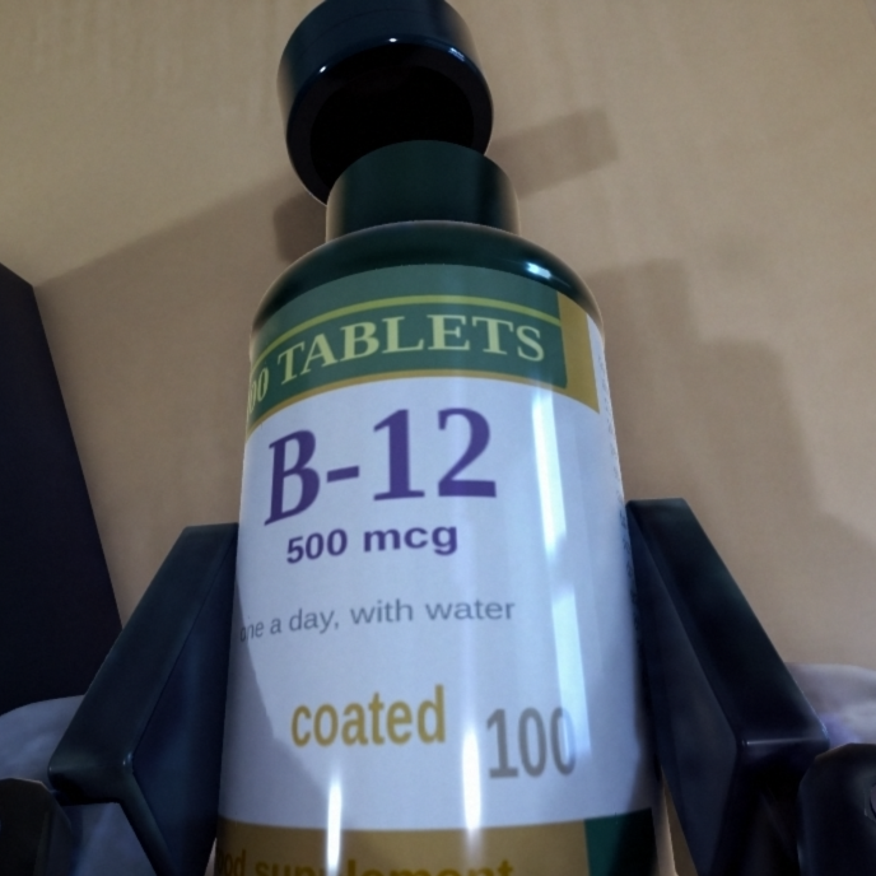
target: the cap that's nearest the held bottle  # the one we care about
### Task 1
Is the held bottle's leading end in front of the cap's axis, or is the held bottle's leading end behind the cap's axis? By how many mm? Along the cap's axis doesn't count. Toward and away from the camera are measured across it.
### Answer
8.6 mm in front
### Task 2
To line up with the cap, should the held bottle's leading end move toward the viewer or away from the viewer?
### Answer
Away
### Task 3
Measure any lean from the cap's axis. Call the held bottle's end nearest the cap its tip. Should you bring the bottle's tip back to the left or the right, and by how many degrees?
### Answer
The left, 10°
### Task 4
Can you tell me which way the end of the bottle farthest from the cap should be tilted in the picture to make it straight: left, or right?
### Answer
Right
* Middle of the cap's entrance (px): (393, 143)
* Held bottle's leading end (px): (422, 220)
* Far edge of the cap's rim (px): (408, 203)
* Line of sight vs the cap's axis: 43°
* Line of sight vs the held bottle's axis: 48°
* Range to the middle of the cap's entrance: 13.9 cm
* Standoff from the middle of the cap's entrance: 26.5 mm
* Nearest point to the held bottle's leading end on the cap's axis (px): (421, 257)
